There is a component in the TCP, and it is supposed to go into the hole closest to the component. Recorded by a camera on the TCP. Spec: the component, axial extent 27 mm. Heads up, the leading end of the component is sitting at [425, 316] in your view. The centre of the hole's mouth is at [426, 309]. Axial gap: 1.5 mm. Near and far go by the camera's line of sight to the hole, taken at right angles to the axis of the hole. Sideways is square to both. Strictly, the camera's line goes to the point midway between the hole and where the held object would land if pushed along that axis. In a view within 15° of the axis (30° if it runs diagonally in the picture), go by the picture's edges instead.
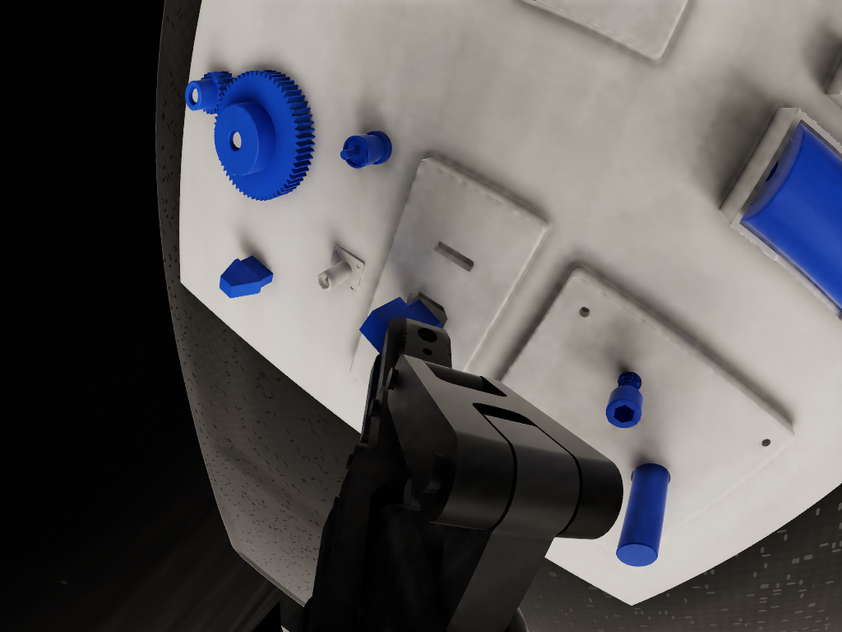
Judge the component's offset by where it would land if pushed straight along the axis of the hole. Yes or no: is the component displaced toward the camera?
No

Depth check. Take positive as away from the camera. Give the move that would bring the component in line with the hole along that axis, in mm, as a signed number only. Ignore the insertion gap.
-2.1

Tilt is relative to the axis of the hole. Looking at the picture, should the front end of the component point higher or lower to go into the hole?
higher
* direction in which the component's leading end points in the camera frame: [0.55, -0.34, 0.77]
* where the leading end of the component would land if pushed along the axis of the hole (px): [426, 315]
